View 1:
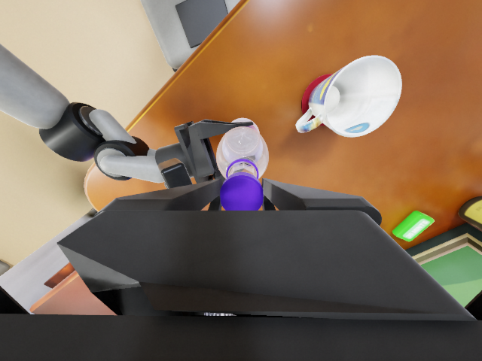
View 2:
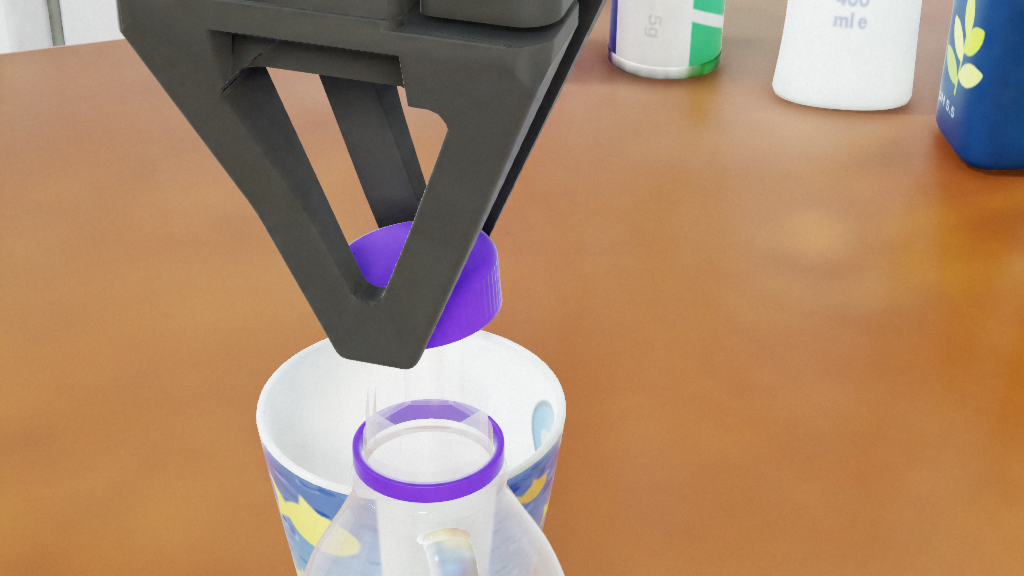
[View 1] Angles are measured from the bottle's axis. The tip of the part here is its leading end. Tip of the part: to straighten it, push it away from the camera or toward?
Toward
